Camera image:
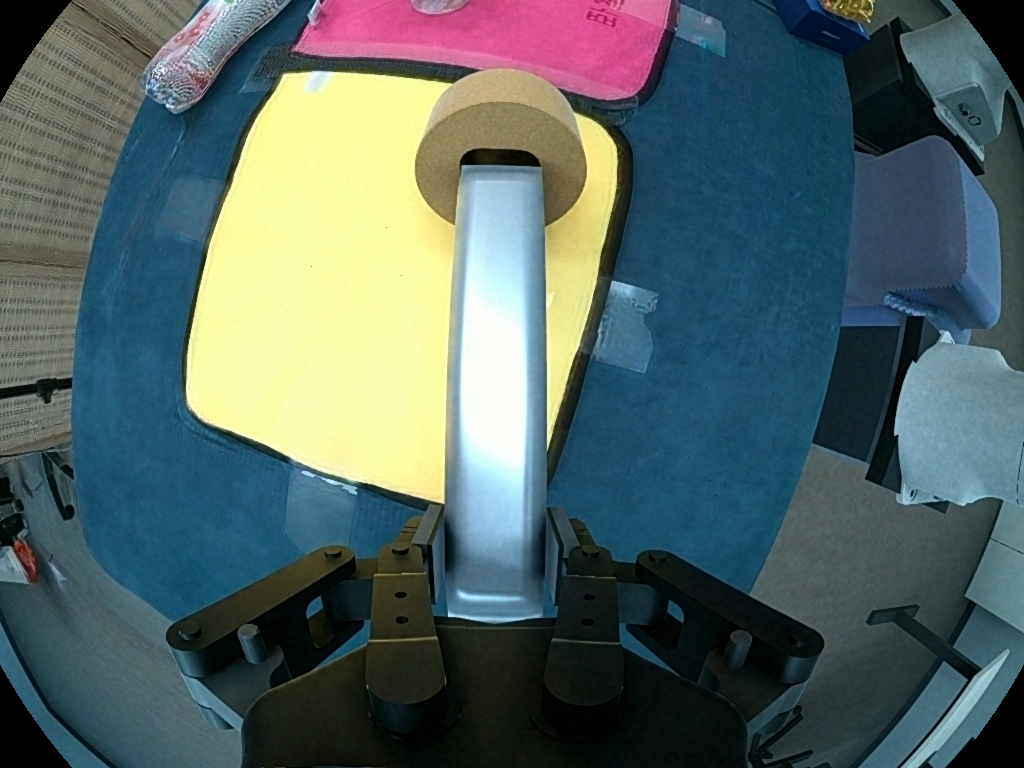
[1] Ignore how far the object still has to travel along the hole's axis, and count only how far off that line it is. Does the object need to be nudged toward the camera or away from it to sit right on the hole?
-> Away from it
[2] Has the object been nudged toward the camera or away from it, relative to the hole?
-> Toward it
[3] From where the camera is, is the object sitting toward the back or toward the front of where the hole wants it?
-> front
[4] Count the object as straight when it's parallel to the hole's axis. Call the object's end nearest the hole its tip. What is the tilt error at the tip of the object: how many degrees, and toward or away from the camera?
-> 18° toward the camera
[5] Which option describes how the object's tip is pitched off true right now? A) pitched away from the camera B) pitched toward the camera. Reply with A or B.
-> B
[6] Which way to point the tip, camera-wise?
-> Away from the camera.
